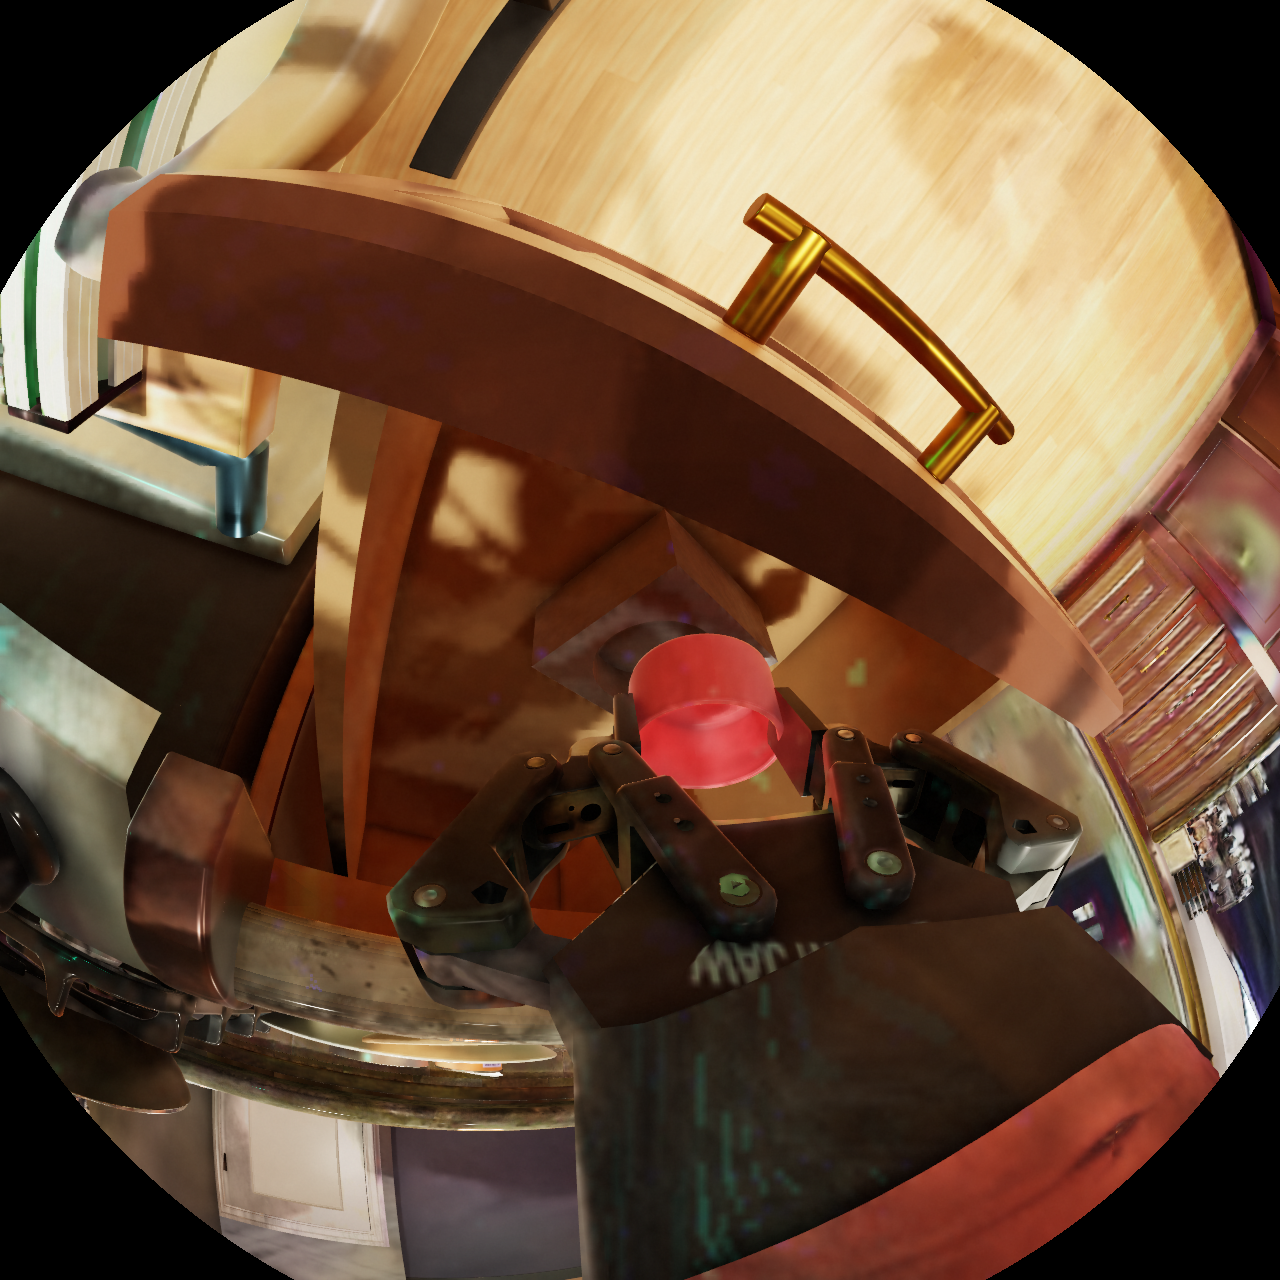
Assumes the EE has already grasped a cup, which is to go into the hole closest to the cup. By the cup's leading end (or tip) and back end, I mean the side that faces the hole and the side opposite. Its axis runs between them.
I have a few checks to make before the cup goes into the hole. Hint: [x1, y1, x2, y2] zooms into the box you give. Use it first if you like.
[460, 440, 850, 830]
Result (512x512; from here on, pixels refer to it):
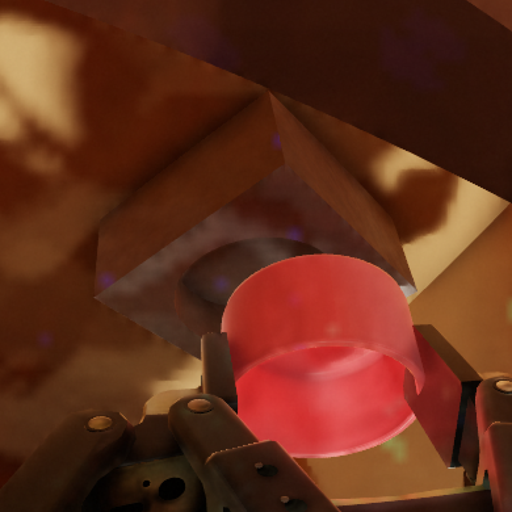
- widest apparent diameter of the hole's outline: 169 px
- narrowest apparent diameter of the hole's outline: 108 px
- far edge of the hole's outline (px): [269, 345]
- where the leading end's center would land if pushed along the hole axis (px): [302, 253]
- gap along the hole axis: 25 mm
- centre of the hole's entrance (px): [258, 297]
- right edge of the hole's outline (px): [342, 283]
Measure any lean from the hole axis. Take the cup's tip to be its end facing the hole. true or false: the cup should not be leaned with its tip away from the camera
true
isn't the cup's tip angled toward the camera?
no
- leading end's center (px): [315, 316]
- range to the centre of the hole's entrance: 21.6 cm
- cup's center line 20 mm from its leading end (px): [320, 372]
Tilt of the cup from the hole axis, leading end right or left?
right
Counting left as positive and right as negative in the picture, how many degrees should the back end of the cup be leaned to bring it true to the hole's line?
-5°
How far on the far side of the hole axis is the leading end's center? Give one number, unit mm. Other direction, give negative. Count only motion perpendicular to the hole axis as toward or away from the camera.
-17
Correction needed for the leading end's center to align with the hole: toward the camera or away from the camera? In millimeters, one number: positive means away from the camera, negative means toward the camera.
17
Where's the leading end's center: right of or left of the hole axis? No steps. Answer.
right
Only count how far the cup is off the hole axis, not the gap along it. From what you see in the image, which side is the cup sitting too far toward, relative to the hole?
The right
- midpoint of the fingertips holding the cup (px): [317, 359]
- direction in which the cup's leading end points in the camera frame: [0.01, -0.69, 0.72]
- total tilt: 6°
